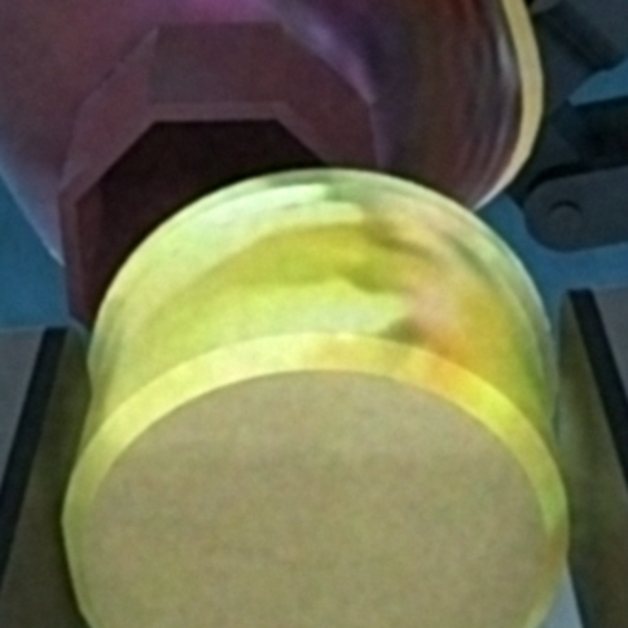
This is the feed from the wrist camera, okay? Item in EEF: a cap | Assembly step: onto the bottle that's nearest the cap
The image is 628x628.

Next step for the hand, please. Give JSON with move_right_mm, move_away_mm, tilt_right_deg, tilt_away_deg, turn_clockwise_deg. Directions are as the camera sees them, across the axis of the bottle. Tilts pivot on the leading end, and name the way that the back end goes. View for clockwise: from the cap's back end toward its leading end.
{"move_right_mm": -7.7, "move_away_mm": -0.2, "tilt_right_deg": 1, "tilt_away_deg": -1, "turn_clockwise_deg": 0}
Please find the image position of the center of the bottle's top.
[222, 255]
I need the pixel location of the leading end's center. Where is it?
[322, 375]
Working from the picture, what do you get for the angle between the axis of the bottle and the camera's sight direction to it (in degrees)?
26°
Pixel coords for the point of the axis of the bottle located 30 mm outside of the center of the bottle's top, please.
[210, 449]
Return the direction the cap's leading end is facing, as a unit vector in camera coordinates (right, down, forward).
[-0.01, -0.55, 0.84]
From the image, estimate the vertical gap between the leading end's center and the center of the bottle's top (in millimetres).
19 mm
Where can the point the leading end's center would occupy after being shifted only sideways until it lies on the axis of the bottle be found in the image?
[215, 371]
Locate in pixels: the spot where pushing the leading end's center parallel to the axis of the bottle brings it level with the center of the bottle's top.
[316, 258]
